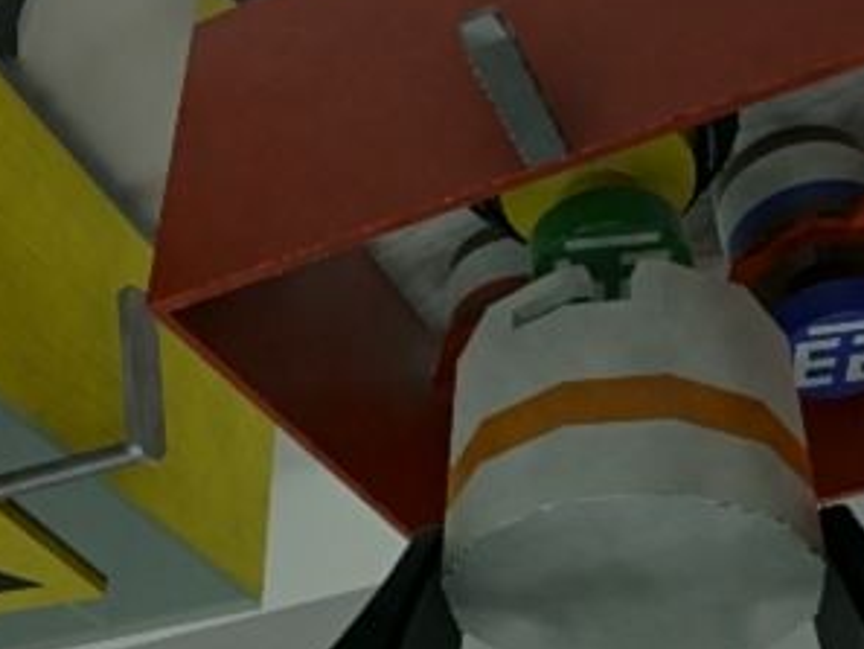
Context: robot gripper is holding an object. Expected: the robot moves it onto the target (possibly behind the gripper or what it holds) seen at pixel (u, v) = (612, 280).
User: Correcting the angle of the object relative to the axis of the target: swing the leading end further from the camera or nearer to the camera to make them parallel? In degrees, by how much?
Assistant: 3.9 degrees nearer
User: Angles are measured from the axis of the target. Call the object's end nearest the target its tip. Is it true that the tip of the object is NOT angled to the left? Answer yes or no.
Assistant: yes
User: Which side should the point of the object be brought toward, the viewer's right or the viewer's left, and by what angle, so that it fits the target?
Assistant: The viewer's left, 4.4°
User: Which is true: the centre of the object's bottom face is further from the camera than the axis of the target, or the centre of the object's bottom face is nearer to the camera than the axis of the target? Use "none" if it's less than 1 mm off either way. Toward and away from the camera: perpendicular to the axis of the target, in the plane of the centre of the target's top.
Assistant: further
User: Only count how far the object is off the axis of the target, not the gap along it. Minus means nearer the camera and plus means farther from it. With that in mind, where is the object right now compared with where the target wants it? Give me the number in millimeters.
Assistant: +5.0 mm
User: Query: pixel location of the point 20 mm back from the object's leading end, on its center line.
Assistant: (626, 461)
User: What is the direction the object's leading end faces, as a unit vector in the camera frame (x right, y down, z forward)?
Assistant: [0.01, -0.80, 0.61]
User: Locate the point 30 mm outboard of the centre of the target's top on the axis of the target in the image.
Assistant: (630, 402)
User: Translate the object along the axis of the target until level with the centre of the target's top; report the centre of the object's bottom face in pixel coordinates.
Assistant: (610, 297)
